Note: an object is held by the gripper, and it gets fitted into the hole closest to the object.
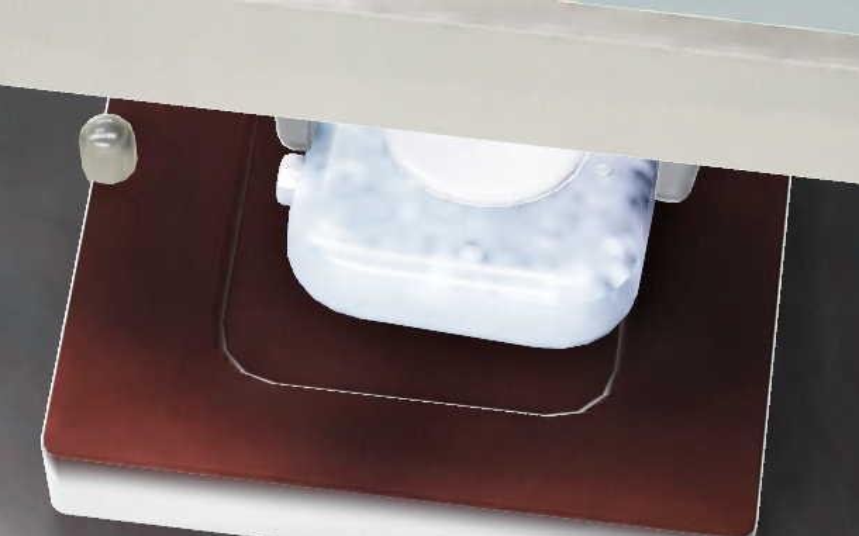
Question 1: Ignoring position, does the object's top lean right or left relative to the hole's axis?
Right
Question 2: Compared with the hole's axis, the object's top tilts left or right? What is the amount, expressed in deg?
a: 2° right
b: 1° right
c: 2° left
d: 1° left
a
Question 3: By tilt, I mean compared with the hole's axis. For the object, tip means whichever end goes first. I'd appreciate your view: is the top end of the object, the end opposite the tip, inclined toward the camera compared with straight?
No
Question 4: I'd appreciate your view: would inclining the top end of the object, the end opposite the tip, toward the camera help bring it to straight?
Yes
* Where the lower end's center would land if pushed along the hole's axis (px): [478, 230]
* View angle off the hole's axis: 31°
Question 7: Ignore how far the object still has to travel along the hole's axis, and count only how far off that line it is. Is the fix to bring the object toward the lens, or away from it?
Away from the lens, 4 mm.
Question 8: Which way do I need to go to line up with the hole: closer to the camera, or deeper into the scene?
Deeper into the scene.
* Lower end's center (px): [480, 196]
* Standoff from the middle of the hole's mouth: 8 mm
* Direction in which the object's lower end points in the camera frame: [-0.05, 0.64, 0.76]
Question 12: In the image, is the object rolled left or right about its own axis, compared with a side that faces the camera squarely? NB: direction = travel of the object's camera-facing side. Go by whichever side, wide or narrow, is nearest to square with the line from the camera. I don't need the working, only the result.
Left
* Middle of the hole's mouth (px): [438, 201]
